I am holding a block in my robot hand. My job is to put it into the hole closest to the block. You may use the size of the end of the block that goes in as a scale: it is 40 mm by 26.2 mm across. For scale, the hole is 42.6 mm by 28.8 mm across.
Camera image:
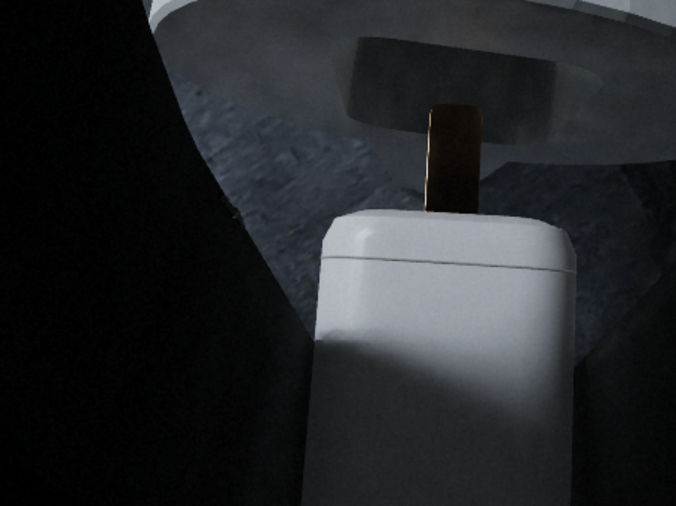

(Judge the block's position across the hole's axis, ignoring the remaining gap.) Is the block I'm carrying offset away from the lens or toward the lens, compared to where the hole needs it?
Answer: It's offset away from the lens.
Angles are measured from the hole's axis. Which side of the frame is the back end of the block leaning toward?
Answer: Right
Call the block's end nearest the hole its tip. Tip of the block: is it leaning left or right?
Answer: Left.
